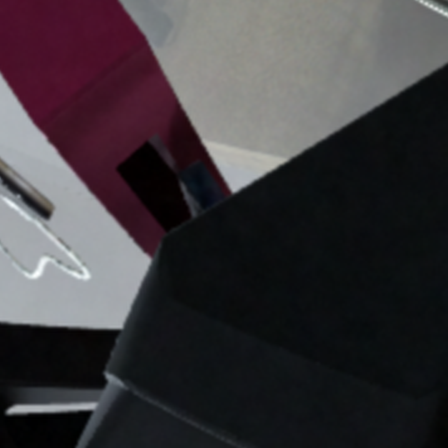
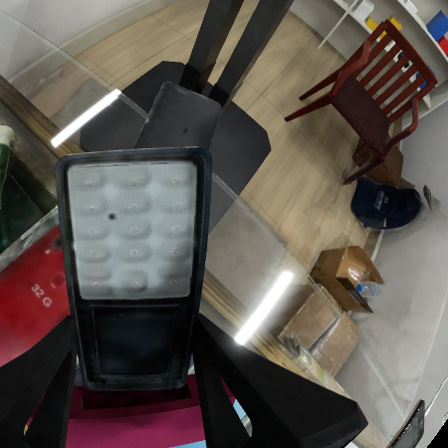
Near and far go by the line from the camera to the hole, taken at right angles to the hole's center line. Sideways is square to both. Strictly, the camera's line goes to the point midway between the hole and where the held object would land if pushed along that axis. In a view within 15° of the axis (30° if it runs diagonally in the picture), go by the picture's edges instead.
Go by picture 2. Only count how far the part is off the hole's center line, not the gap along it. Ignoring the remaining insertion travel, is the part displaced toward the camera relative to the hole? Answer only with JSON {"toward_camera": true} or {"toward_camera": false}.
{"toward_camera": false}
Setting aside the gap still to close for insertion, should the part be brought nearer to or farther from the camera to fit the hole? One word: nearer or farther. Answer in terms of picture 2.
nearer
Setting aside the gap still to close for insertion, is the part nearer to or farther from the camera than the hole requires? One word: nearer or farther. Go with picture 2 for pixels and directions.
farther
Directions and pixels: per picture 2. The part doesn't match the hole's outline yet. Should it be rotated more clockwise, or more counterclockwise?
It should be rotated more counterclockwise.
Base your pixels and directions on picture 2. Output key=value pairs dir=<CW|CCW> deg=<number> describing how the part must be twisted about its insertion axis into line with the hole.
dir=CCW deg=6.1
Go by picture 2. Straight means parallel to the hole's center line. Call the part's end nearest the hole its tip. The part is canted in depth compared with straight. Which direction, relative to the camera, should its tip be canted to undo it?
Toward the camera
